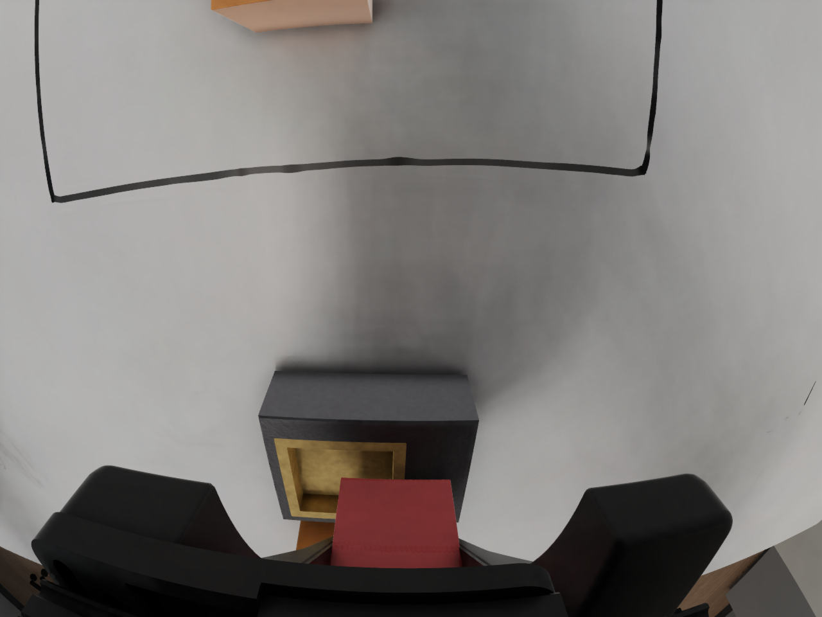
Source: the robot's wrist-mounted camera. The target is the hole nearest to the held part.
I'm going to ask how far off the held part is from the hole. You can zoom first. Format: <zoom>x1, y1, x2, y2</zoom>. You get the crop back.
<zoom>200, 247, 570, 617</zoom>
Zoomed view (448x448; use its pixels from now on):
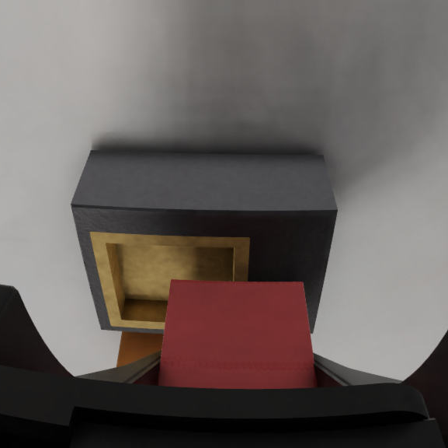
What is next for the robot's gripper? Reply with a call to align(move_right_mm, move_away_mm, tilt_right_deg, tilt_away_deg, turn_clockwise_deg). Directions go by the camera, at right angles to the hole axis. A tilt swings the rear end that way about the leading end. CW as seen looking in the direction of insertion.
align(-21.3, 1.9, 1, 3, 0)
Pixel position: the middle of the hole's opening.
x=173, y=287
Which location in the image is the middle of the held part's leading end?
x=235, y=321
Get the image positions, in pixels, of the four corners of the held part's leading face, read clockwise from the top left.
x=170, y=278, x=303, y=281, x=291, y=356, x=177, y=354
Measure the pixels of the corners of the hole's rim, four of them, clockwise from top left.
x=105, y=242, x=234, y=247, x=232, y=324, x=121, y=319
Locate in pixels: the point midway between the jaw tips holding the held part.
x=232, y=361
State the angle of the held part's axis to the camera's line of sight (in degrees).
51°
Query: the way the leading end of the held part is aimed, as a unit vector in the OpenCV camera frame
[-0.03, -0.40, 0.92]
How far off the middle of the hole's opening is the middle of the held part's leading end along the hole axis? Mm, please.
15 mm
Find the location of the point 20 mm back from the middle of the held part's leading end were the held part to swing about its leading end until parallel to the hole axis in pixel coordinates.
x=237, y=373
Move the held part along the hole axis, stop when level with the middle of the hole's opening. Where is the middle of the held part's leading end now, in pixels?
x=234, y=287
